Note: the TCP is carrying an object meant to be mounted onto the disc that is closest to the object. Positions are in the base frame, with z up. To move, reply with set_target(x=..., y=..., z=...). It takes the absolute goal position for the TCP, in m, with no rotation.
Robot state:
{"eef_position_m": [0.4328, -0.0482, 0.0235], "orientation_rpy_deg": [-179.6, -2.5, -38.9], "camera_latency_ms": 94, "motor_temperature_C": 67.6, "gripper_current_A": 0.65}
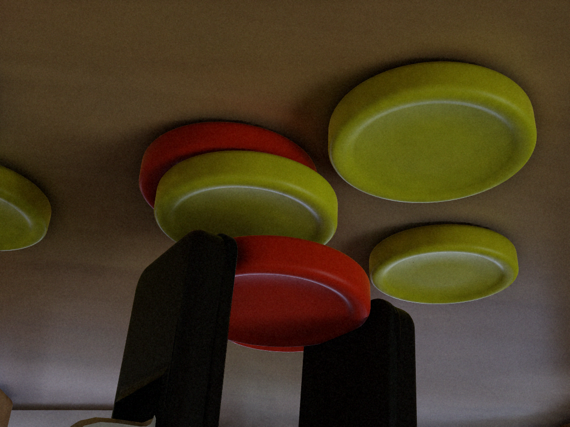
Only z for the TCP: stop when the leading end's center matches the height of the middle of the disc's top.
set_target(x=0.4328, y=-0.0482, z=0.0135)
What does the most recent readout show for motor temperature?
67.6 C
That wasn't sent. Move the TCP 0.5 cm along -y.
set_target(x=0.4328, y=-0.0532, z=0.0235)
